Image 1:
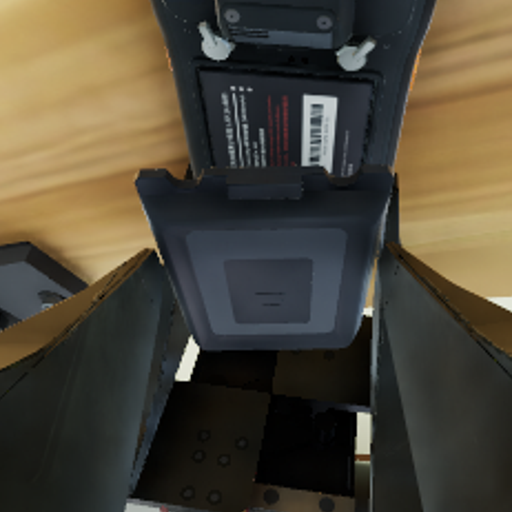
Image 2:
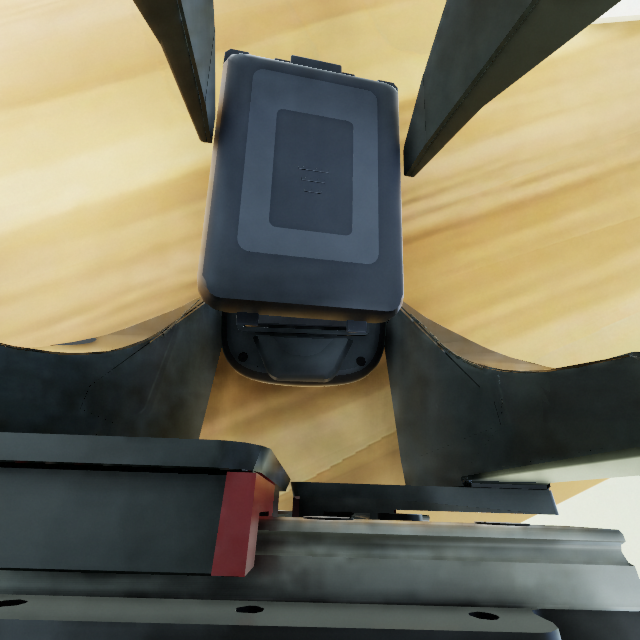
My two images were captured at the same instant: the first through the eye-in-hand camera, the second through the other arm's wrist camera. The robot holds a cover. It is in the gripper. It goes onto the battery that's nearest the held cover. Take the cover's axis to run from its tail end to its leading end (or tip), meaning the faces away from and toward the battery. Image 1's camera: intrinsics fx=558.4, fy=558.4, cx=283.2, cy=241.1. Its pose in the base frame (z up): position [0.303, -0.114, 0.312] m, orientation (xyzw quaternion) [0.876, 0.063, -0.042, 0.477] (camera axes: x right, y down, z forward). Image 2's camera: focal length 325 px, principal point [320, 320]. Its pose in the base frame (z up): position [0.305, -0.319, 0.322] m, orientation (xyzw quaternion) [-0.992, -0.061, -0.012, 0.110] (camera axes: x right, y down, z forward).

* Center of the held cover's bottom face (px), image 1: [270, 268]
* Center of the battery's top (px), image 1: [286, 166]
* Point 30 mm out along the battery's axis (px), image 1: [273, 241]
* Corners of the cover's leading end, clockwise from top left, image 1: [131, 168], [396, 163], [357, 331], [191, 334]
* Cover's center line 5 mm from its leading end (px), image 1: [270, 283]
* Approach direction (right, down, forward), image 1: [0.13, -0.83, 0.54]
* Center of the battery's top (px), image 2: [307, 243]
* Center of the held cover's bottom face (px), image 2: [309, 188]
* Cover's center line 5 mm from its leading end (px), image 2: [311, 178]
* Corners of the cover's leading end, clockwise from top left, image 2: [224, 54], [396, 90], [402, 336], [191, 322]
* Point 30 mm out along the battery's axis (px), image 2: [307, 205]
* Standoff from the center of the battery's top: 39.4 mm
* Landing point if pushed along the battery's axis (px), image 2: [308, 244]
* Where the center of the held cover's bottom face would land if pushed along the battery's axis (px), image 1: [287, 166]
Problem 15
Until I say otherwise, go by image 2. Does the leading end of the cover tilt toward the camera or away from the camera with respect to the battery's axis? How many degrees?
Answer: 0 degrees
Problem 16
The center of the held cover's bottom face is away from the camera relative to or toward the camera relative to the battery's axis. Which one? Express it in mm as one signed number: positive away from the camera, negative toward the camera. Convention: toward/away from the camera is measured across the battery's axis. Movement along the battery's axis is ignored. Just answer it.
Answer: -0.2
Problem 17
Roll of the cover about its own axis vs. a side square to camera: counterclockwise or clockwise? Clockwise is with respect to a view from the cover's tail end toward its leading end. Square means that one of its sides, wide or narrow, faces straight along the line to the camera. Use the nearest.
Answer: Counterclockwise
